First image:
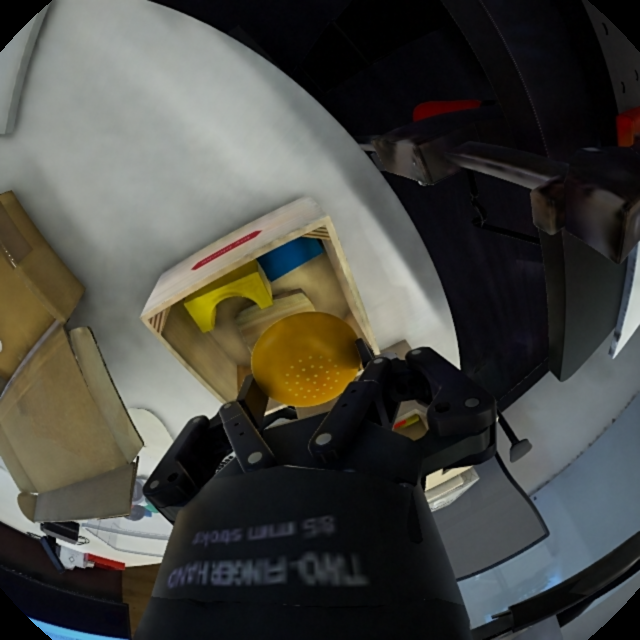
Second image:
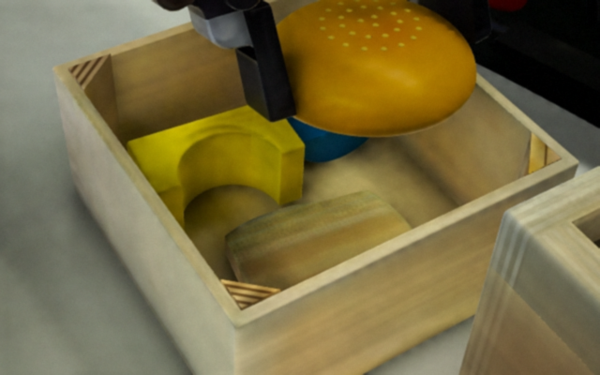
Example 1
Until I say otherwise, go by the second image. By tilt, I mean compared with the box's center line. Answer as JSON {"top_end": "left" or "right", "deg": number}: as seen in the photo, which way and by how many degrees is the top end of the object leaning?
{"top_end": "left", "deg": 2}
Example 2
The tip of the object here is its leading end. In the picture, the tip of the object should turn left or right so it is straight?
left
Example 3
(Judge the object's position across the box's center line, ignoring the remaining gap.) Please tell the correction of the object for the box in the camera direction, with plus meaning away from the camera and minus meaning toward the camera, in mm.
-3.0 mm
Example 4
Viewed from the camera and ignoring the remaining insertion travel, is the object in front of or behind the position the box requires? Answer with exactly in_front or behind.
behind
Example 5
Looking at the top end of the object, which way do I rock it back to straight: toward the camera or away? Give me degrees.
Toward the camera, 6°
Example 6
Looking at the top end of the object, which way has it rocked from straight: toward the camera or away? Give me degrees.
Away from the camera, 6°
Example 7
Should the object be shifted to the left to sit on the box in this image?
Yes
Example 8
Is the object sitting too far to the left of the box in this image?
No
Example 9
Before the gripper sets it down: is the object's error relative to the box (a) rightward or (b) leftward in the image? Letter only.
a
